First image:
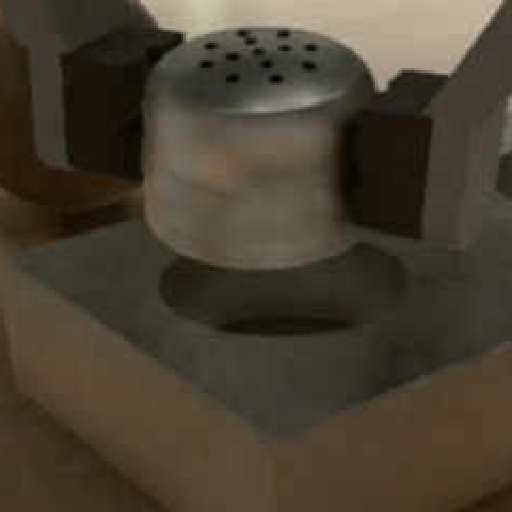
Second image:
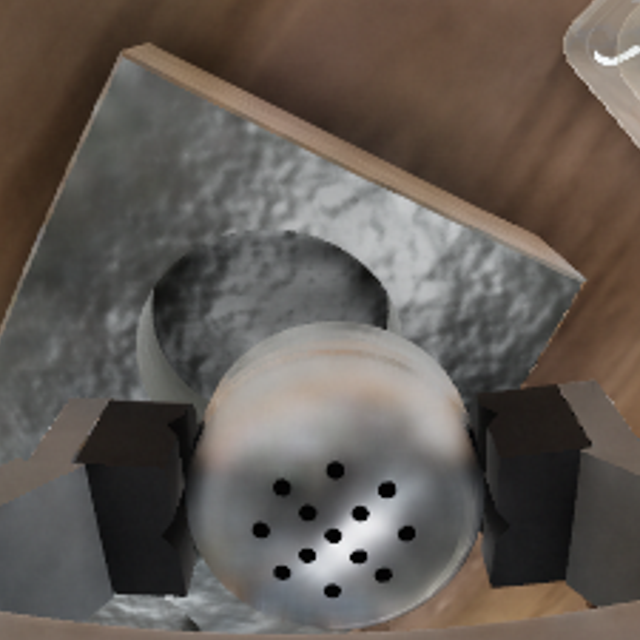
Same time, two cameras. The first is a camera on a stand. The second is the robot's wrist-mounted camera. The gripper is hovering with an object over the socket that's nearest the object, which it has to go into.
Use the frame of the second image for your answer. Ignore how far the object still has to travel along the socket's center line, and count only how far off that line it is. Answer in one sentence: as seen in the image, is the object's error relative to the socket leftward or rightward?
Its error is rightward.
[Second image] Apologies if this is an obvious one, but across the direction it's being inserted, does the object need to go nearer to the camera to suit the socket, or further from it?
nearer
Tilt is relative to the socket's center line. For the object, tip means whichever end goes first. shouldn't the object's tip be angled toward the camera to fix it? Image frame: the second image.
yes
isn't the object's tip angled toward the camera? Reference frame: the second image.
no
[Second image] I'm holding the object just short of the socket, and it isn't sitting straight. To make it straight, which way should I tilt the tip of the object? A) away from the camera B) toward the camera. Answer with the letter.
B
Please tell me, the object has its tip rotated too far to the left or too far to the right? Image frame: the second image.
Too far to the right.
